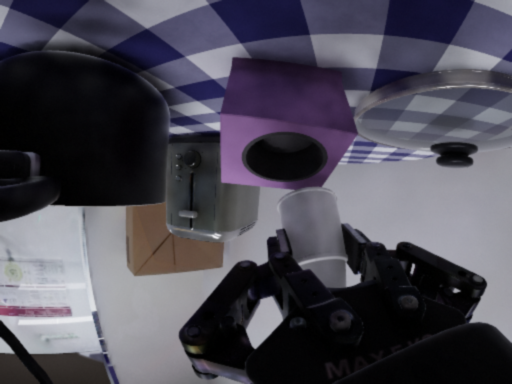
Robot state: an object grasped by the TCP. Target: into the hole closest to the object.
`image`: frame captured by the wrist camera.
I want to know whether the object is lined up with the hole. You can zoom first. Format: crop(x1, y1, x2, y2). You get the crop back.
crop(170, 90, 420, 340)
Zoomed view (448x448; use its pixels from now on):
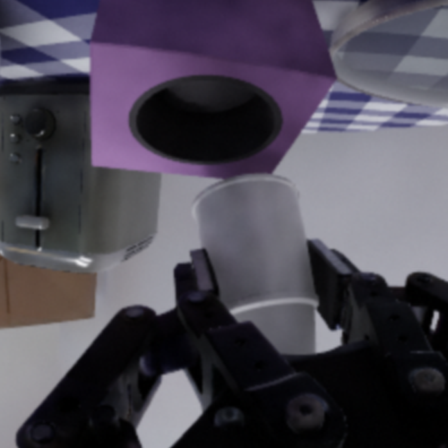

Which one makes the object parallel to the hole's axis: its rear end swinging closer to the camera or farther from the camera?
Farther

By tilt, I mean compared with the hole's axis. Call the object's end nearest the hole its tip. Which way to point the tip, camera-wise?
Toward the camera.

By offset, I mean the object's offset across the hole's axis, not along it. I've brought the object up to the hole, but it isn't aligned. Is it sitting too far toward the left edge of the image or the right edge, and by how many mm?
The right edge, 15 mm

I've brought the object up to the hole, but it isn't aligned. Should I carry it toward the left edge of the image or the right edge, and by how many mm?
The left edge, 15 mm

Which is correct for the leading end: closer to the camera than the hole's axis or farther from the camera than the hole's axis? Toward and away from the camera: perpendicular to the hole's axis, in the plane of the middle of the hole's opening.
Farther

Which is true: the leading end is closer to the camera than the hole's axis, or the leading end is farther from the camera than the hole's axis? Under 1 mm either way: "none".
Farther
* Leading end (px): [245, 202]
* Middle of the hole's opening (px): [205, 126]
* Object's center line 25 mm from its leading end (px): [255, 257]
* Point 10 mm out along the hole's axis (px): [206, 148]
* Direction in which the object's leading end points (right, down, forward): [-0.05, -0.83, 0.55]
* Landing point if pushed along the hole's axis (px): [243, 169]
